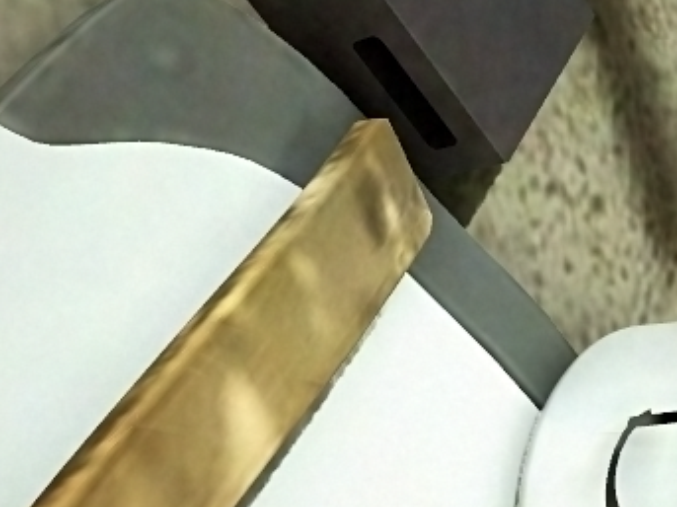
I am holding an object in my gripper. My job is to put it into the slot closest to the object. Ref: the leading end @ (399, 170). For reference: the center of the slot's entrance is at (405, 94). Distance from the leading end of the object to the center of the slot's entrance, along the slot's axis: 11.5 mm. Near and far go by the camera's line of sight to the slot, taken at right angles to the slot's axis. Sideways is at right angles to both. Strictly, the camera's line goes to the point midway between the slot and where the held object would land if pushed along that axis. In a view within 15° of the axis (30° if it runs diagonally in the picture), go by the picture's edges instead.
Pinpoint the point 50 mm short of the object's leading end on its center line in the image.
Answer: (289, 317)
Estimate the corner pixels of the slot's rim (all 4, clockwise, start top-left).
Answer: (349, 43), (377, 34), (460, 144), (432, 150)
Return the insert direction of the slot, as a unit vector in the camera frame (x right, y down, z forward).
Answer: [0.37, -0.73, 0.57]
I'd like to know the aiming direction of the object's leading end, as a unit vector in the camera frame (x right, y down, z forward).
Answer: [0.24, -0.54, 0.81]
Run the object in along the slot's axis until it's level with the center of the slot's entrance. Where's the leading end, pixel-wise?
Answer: (426, 129)
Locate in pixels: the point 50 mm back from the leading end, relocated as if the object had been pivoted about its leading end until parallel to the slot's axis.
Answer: (263, 377)
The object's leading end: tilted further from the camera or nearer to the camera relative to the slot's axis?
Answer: Further
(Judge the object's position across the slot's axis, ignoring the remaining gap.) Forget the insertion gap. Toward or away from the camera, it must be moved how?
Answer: Toward the camera
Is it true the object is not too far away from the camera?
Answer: No
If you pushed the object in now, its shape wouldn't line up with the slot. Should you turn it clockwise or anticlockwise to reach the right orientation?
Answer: Turn it anticlockwise.
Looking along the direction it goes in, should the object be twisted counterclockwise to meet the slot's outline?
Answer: Yes.
